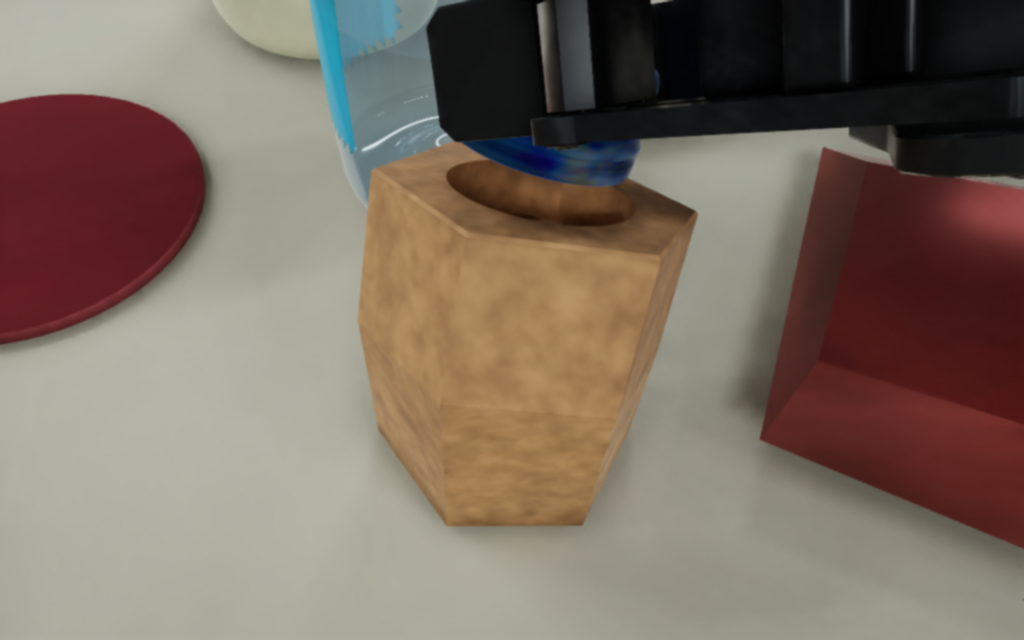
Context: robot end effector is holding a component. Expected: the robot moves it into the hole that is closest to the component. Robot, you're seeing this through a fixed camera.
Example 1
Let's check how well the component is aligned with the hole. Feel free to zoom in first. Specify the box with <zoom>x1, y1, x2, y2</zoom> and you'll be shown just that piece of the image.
<zoom>330, 0, 700, 370</zoom>
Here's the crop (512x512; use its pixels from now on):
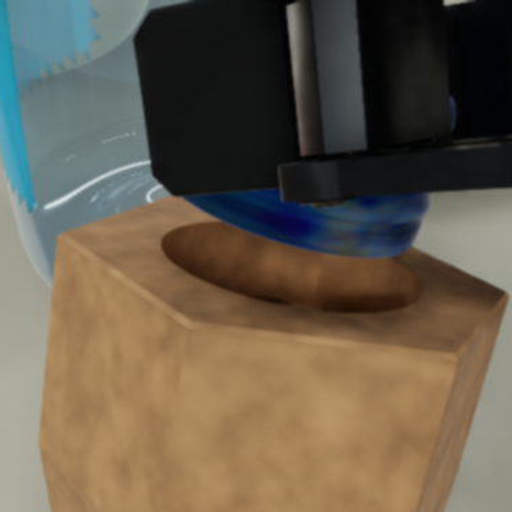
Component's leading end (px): (289, 203)
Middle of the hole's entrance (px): (292, 263)
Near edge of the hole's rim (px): (285, 305)
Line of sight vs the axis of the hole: 73 degrees
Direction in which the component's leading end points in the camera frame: [-0.26, 0.84, 0.48]
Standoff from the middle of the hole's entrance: 6.9 mm
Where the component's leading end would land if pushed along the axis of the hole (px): (278, 259)

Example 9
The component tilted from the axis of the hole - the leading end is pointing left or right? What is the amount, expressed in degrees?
Left, 6 degrees

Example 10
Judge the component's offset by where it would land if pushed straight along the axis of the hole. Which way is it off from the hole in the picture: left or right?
Left

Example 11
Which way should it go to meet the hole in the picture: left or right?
Right

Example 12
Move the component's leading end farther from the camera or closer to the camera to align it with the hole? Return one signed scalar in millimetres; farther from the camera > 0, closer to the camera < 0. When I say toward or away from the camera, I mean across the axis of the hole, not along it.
-0.5

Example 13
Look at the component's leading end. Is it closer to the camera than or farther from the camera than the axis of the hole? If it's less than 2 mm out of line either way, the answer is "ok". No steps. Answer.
ok

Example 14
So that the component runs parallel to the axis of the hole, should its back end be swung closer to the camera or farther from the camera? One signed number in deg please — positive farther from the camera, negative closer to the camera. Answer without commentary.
+2
